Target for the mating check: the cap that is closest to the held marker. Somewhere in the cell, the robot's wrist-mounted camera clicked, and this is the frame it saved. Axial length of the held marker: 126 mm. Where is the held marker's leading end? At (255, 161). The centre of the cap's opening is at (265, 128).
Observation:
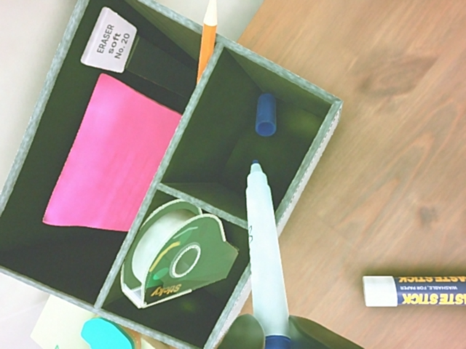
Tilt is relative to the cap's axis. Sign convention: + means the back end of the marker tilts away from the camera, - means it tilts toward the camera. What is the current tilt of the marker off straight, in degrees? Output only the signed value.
-9
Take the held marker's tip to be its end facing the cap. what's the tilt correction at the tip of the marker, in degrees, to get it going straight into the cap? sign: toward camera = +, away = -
+9°
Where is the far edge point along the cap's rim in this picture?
(265, 135)
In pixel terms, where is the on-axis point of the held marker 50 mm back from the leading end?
(260, 216)
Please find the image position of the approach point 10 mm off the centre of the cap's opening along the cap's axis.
(265, 138)
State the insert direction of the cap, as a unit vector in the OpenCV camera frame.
[0.09, -0.75, 0.65]
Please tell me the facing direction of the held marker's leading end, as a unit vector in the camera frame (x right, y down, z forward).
[-0.01, -0.64, 0.77]
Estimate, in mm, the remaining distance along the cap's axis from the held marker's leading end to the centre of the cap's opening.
32.9 mm
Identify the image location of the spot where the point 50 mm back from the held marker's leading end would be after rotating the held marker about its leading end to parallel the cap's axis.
(250, 224)
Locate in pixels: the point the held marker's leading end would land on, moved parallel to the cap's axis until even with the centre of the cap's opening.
(257, 128)
